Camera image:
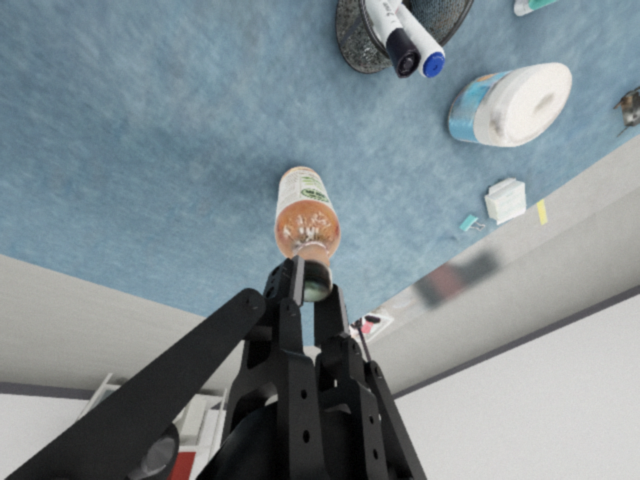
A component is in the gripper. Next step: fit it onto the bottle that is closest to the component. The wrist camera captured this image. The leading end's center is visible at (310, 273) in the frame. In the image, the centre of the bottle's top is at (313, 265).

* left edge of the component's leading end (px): (290, 274)
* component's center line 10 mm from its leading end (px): (310, 284)
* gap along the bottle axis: 12 mm
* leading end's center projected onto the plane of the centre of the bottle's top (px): (309, 263)
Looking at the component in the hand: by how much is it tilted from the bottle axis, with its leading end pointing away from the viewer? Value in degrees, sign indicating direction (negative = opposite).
-1
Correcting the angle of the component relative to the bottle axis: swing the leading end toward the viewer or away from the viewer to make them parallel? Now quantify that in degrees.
away, 1 deg
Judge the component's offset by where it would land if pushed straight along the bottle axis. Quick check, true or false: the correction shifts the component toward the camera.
False
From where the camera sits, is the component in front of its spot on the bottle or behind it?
in front
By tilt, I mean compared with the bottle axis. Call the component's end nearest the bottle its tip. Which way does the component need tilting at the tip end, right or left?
Left
